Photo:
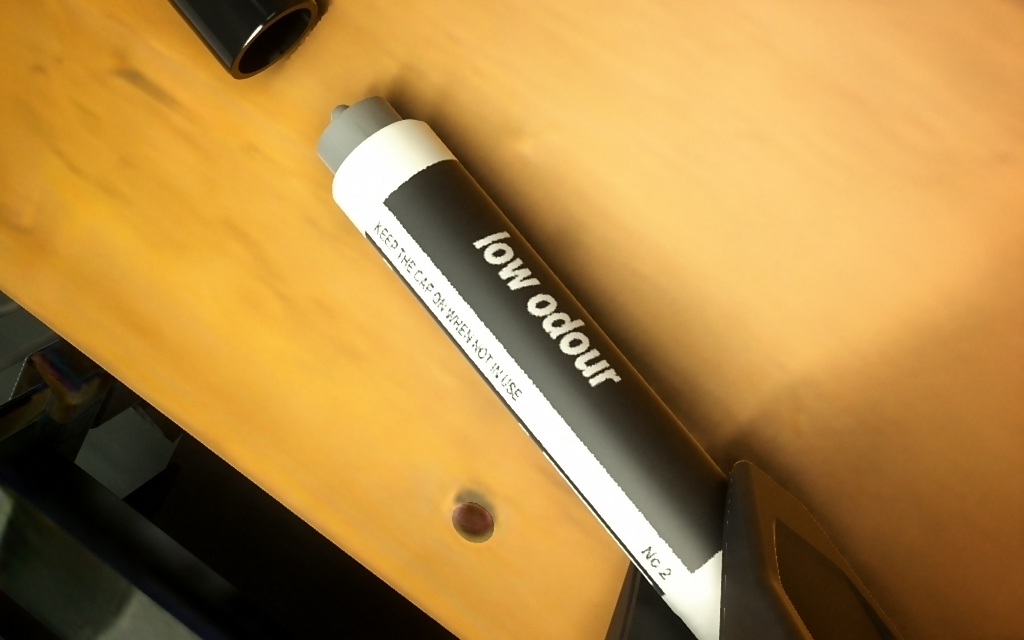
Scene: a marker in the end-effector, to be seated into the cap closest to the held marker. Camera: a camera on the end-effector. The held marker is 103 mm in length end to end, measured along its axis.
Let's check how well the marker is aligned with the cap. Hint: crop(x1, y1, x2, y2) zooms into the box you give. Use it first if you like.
crop(100, 0, 610, 510)
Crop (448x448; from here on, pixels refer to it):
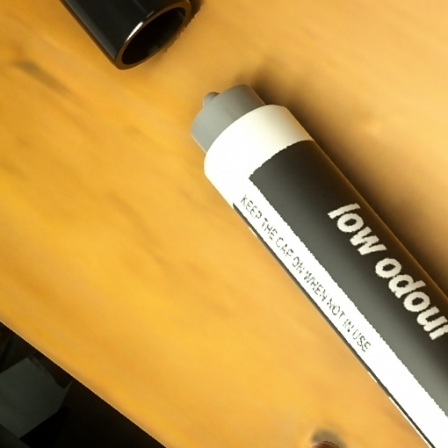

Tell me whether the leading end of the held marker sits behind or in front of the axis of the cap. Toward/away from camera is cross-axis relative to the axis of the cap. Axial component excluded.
Behind

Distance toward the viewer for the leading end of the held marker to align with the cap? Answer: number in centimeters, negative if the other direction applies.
+0.17

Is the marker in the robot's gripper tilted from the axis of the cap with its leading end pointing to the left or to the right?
Right

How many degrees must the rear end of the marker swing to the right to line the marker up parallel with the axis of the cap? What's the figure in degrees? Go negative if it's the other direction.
+2

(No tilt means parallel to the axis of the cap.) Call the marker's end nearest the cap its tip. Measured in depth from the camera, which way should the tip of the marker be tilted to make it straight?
Toward the camera

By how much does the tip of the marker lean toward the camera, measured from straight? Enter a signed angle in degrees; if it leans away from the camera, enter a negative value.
-12°
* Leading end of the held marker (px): [207, 94]
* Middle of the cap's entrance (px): [154, 36]
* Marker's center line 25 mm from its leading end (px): [295, 199]
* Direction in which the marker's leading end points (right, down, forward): [-0.63, -0.75, 0.21]
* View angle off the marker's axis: 64 degrees
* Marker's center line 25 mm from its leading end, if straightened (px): [302, 202]
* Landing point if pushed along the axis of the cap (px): [156, 37]
